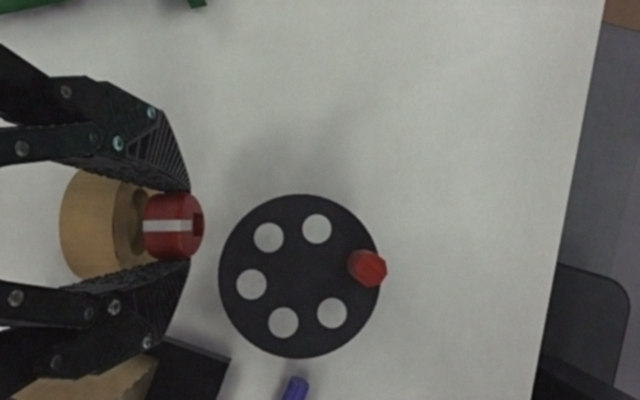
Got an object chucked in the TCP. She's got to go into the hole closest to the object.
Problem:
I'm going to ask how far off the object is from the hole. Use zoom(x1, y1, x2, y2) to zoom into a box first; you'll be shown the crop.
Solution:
zoom(10, 130, 200, 320)
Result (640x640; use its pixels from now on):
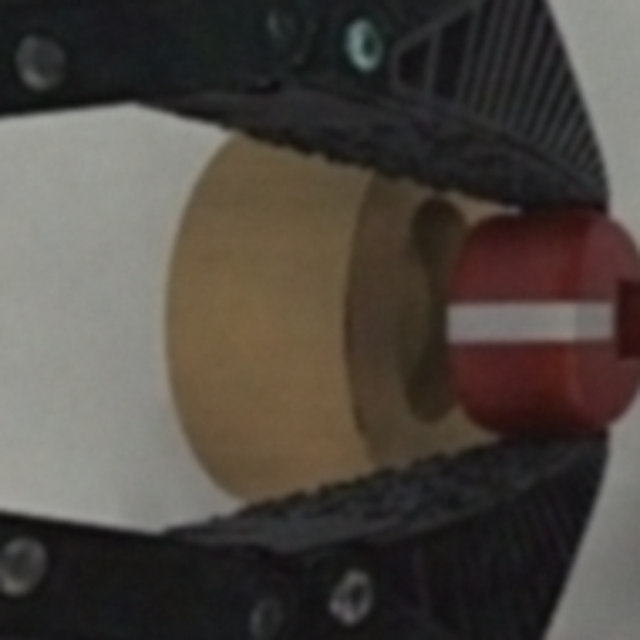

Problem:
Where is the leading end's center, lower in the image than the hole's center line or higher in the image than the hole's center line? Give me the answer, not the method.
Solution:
lower

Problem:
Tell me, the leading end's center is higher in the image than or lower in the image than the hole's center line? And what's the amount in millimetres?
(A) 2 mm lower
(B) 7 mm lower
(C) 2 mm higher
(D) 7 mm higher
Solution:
A
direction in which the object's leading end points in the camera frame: [-1.00, 0.02, 0.06]

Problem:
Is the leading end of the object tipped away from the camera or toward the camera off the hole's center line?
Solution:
away

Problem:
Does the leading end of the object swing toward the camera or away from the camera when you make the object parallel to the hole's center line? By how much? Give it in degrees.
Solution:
toward, 6.3 degrees
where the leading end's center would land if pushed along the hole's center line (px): (373,322)

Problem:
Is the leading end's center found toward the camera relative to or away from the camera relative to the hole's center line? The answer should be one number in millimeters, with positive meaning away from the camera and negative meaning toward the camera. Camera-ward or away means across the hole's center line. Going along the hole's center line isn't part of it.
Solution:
-25
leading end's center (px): (498,322)
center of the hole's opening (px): (444,309)

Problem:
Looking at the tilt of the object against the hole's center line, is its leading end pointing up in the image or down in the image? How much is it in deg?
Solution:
down, 1.1 degrees
